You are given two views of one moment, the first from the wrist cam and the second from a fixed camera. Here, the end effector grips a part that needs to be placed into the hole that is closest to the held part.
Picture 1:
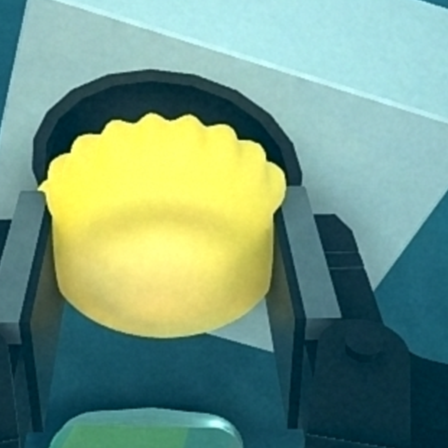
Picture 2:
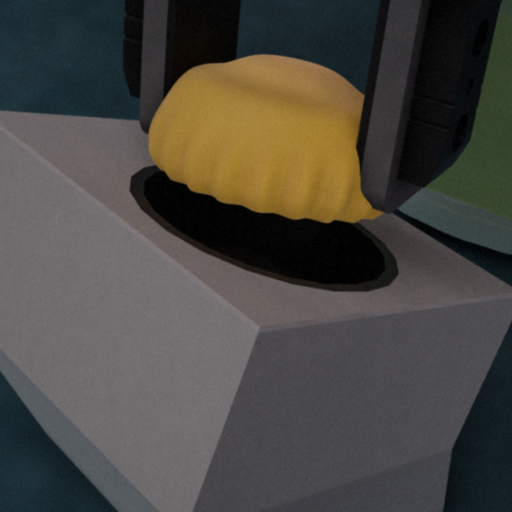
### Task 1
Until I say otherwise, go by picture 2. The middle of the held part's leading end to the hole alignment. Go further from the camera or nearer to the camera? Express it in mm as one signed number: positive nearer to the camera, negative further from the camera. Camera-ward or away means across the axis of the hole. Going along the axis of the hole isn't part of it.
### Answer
-1
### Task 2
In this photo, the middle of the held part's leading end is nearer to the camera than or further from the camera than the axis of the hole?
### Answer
nearer
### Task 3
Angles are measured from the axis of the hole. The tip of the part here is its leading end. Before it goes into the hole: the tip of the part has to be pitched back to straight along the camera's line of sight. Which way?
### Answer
Away from the lens
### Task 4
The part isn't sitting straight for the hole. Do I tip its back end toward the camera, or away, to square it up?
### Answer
Toward
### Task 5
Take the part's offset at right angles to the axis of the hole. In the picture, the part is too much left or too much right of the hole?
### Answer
Too much left
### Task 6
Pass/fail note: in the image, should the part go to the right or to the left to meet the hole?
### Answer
To the right
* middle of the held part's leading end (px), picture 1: (164, 199)
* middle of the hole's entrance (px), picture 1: (164, 179)
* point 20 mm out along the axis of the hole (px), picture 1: (149, 256)
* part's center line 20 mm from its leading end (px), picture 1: (164, 284)
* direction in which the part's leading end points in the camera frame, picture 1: [0.00, -0.64, 0.76]
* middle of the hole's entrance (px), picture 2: (266, 222)
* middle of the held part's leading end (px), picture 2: (270, 184)
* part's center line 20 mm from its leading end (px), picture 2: (293, 77)
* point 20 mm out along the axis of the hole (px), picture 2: (301, 123)
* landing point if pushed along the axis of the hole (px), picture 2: (257, 221)
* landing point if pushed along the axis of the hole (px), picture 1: (169, 172)
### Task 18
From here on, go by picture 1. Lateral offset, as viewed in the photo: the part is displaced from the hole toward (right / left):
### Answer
Right
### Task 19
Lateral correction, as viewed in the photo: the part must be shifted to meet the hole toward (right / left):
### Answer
Left
